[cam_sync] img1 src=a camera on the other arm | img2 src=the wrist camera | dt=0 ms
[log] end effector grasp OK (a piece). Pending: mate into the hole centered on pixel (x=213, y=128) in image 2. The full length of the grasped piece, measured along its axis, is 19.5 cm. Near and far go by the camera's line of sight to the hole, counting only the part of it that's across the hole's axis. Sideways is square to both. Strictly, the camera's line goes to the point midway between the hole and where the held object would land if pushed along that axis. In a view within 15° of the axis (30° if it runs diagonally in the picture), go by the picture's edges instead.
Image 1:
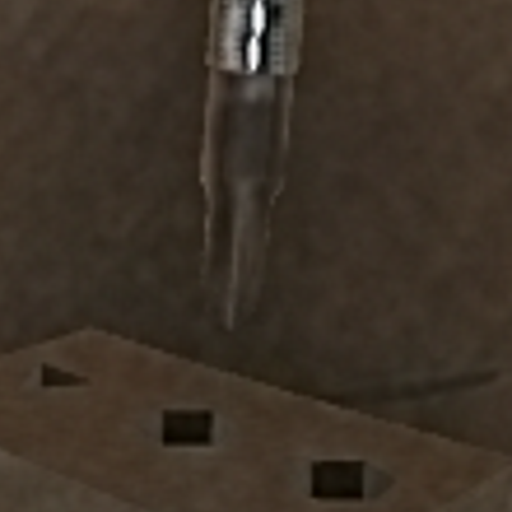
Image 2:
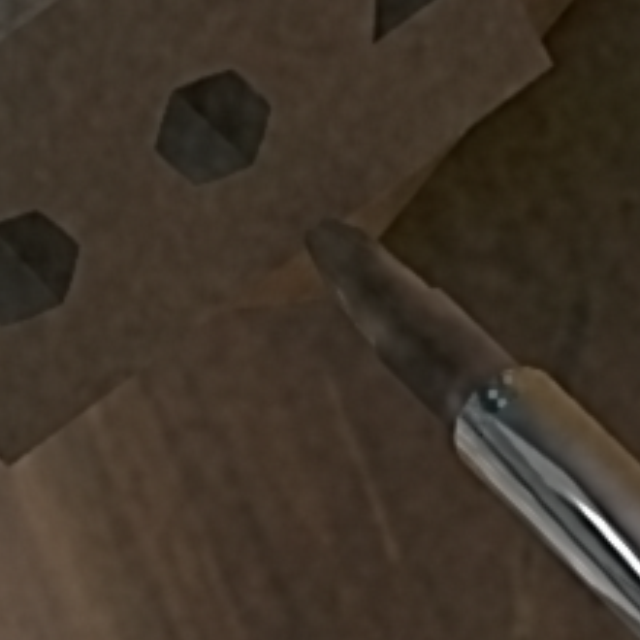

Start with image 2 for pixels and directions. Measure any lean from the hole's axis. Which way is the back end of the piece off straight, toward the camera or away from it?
Away from the camera, by 6.5°.
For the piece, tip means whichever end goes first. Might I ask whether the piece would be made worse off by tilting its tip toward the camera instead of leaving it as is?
Yes
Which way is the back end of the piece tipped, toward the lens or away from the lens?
Away from the lens
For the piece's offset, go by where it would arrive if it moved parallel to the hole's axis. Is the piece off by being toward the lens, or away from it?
Away from the lens, 6.7 mm.
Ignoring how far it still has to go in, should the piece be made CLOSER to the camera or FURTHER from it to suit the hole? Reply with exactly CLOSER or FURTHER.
CLOSER
